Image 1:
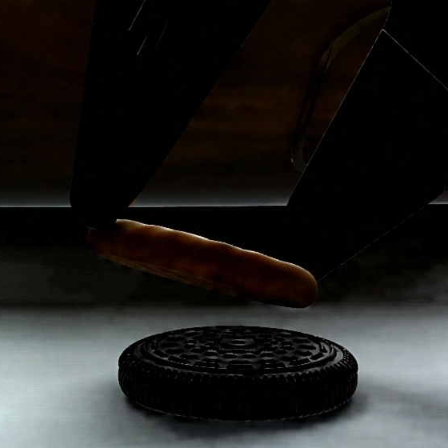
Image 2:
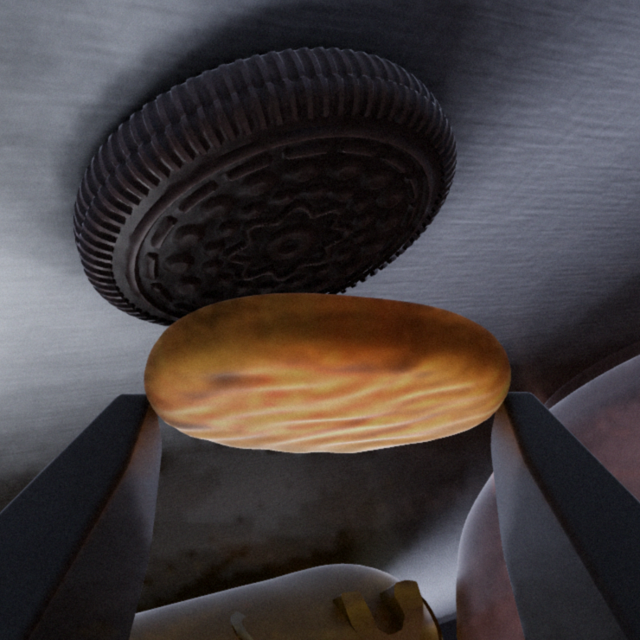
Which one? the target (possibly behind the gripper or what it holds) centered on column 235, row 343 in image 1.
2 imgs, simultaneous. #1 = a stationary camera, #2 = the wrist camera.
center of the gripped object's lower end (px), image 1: [199, 281]
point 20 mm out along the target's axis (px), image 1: [237, 236]
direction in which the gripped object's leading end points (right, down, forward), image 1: [-0.26, 0.97, -0.05]
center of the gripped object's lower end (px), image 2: [327, 358]
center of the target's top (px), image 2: [297, 242]
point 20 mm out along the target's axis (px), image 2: [361, 396]
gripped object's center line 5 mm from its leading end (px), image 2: [327, 397]
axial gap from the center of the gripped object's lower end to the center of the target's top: 9 mm
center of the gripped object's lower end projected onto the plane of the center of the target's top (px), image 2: [301, 295]
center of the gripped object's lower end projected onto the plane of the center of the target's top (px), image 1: [198, 329]
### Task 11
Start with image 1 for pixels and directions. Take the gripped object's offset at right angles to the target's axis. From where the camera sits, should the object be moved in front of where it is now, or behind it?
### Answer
in front
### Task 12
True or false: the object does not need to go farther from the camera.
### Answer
True
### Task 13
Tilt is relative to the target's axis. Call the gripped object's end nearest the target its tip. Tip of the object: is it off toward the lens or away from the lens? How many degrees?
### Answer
Toward the lens, 15°
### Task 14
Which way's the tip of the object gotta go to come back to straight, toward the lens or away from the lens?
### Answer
Away
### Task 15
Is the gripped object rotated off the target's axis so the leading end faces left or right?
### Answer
left
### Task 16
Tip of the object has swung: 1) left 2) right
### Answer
1
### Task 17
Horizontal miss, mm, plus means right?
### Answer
-7 mm
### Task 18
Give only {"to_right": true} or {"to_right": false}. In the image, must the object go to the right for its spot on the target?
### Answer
{"to_right": true}
